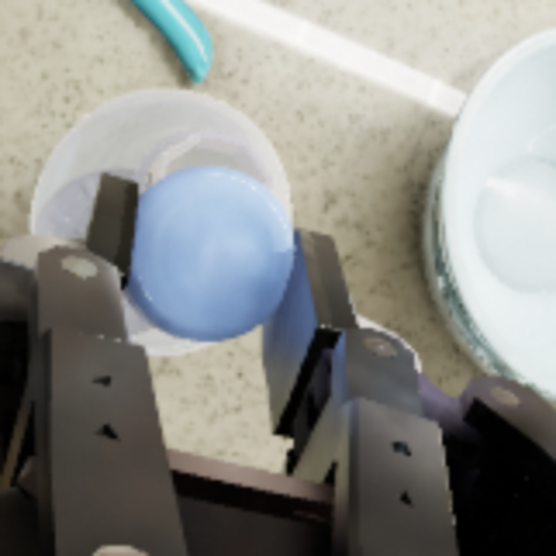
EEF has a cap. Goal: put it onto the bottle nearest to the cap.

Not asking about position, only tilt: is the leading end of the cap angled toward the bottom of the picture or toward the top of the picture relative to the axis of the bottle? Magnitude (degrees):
1° up

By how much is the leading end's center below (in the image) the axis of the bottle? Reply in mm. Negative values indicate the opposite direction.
16

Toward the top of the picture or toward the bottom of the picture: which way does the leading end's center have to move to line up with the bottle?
Up

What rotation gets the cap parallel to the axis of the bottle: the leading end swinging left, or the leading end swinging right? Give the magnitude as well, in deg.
2° left

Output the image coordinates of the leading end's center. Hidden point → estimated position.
(198, 255)

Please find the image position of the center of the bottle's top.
(214, 189)

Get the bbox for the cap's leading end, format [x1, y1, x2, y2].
[114, 172, 281, 340]

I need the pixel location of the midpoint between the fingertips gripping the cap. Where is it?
(202, 252)

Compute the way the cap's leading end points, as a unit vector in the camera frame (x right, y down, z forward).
[-0.18, 0.19, 0.97]

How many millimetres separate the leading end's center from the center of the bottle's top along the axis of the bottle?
Unclear when looking along the axis: roughly 6 to 27 mm. A look from the side would settle it.

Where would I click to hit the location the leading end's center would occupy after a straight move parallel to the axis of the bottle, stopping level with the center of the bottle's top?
(180, 261)

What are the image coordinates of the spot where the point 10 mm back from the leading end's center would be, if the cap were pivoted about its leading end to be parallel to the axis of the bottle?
(208, 252)
